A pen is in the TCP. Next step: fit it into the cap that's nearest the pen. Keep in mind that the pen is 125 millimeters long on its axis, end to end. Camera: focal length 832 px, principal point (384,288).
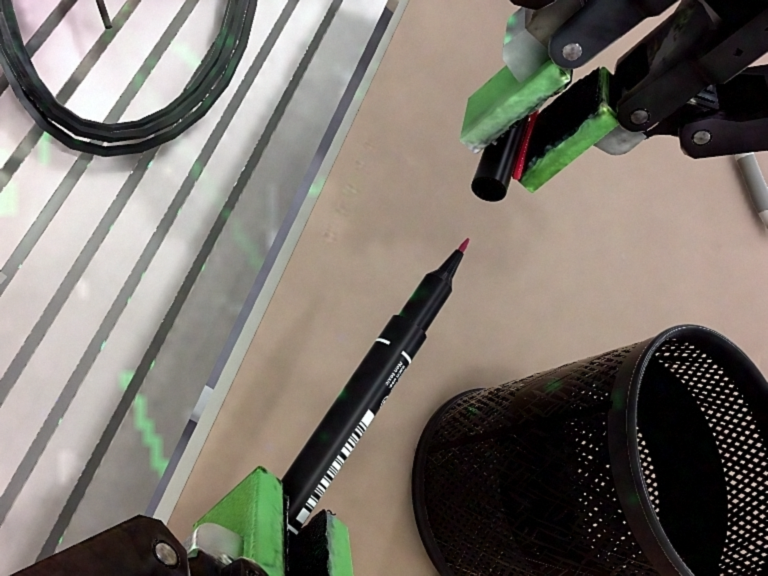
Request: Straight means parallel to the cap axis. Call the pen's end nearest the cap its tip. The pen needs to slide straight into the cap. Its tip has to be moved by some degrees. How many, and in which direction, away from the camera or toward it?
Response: 12 degrees, away from the camera.
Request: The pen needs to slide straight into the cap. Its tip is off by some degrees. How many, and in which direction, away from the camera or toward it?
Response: 12 degrees, toward the camera.
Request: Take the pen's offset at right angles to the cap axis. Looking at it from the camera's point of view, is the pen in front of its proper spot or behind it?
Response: front
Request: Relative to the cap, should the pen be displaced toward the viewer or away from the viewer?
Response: Away from the viewer
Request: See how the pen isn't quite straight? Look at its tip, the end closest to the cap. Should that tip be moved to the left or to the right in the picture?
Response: Left
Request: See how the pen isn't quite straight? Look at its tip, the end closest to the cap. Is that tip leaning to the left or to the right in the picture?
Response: Right
